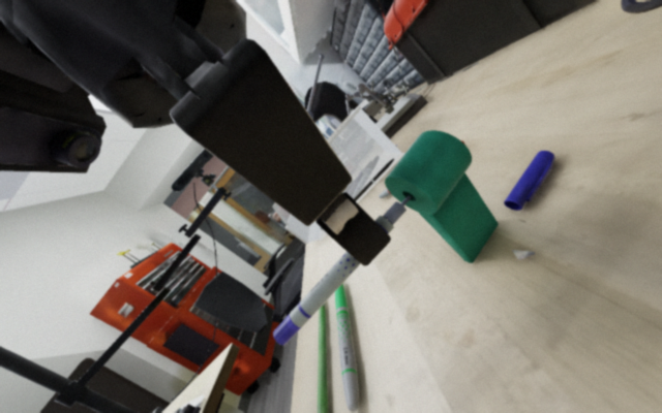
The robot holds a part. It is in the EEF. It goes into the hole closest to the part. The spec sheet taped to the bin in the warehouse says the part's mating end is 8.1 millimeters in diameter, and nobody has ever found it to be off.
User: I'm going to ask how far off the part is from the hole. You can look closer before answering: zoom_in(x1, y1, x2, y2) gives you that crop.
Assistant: zoom_in(360, 150, 470, 260)
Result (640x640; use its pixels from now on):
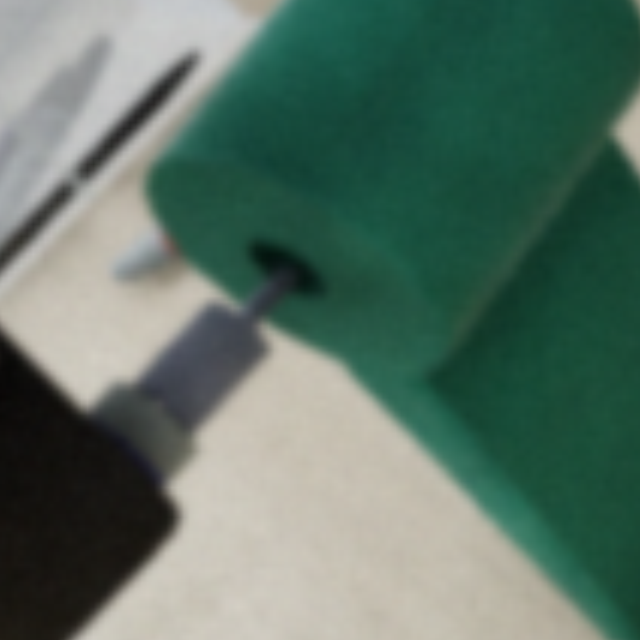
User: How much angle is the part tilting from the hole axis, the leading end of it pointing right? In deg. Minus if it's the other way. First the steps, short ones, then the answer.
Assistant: Leading end at [293, 268]
20 mm back along its center line: [162, 410]
If it were straight, that would be at [179, 419]
The difference has a component of 19.3 px left
At about 10.18 px/mm, that's 19.3 / 10.18 = 1.9 mm
Its rear end leans asin(1.9 / 20) = 5° that way, so its leading end points right
Answer: +5
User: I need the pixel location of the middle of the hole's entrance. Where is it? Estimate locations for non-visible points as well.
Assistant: [286, 269]
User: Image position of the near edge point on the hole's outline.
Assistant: [296, 255]
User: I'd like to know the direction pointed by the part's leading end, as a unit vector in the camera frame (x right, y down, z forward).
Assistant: [0.68, -0.73, 0.04]
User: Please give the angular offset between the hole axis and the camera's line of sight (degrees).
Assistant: 68°
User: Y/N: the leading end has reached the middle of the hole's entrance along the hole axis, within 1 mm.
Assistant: yes
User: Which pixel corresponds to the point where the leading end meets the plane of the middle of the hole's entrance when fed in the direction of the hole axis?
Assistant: [293, 268]
